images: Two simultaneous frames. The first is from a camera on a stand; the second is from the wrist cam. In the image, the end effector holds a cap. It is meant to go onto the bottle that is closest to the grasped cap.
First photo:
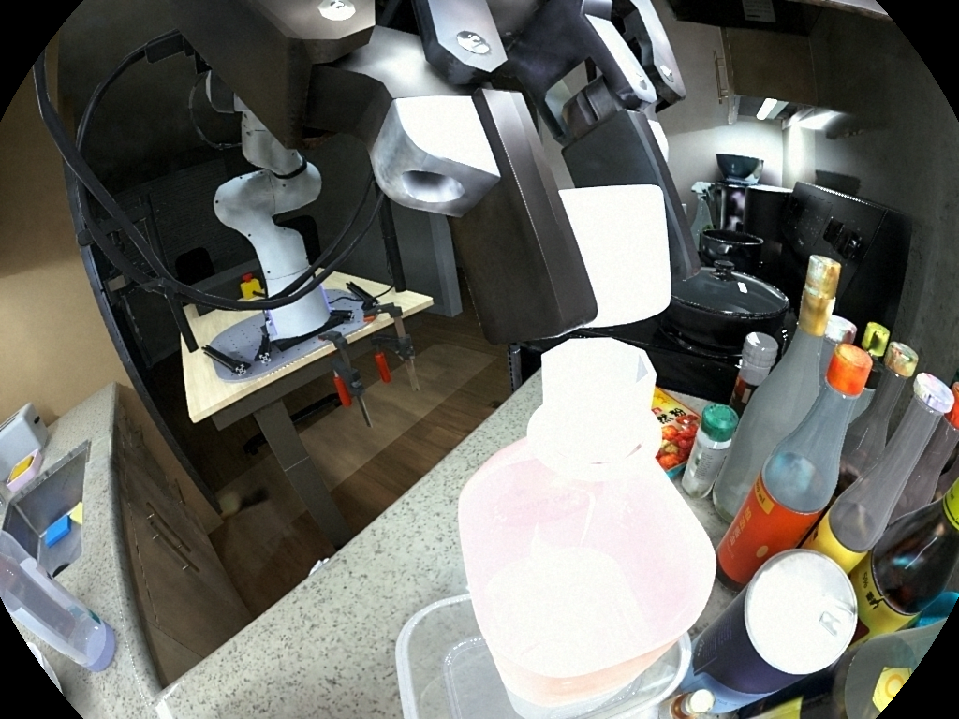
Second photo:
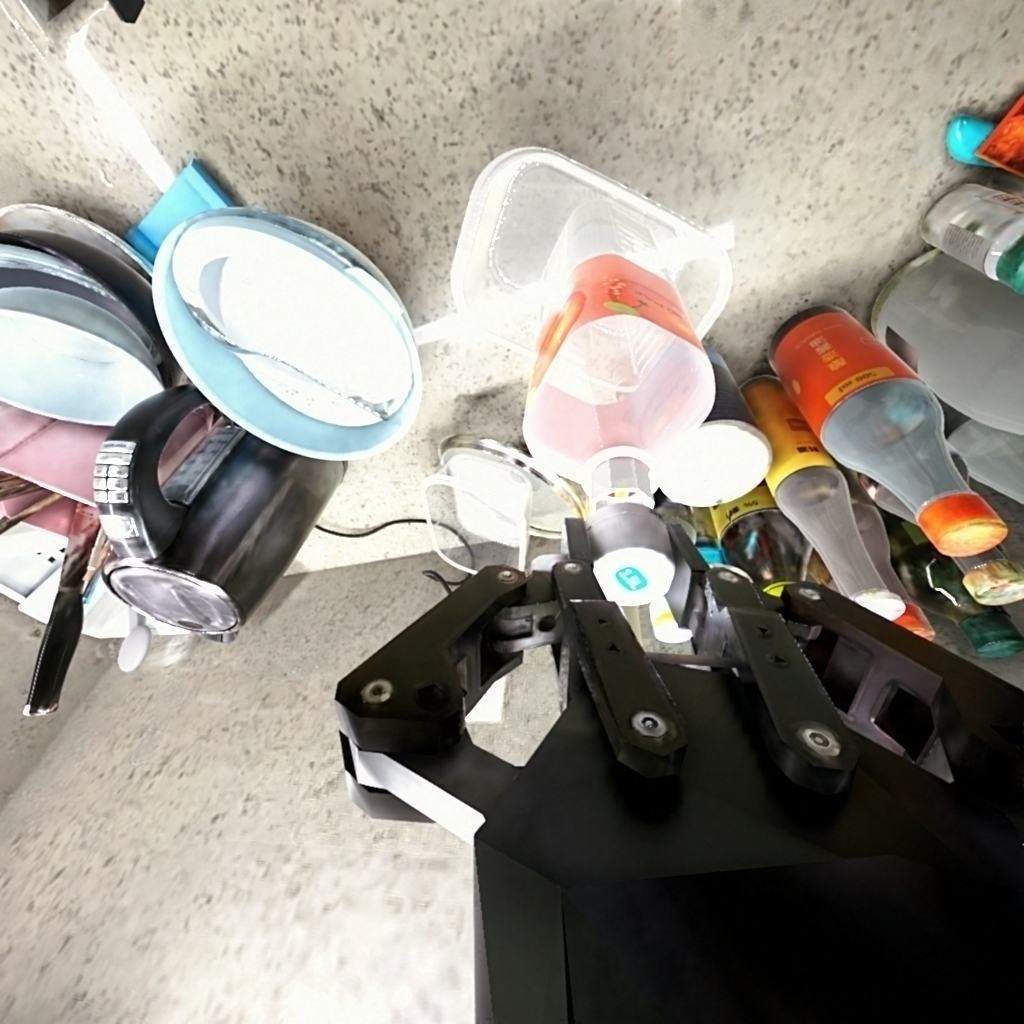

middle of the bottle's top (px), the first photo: (597, 364)
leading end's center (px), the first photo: (590, 301)
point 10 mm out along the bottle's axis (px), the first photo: (598, 321)
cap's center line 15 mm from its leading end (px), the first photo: (584, 225)
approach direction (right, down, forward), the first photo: [0.12, 0.86, 0.49]
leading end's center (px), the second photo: (623, 534)
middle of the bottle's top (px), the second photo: (621, 510)
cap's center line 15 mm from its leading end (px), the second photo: (628, 563)
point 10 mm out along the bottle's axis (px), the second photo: (623, 529)
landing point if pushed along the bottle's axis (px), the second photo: (620, 507)
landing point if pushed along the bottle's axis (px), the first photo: (589, 362)
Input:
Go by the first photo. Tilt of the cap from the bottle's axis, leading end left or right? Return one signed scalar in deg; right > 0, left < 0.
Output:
3.3
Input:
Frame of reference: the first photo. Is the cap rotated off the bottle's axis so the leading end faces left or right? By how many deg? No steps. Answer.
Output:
3.3° right
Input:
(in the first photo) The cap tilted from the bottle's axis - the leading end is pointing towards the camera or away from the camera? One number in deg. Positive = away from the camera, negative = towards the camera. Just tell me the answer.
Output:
-4.8
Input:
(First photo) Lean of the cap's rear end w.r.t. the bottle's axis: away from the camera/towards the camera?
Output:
away
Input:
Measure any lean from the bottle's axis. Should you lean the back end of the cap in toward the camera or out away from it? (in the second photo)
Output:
away
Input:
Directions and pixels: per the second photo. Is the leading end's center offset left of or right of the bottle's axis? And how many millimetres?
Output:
0.1 mm left
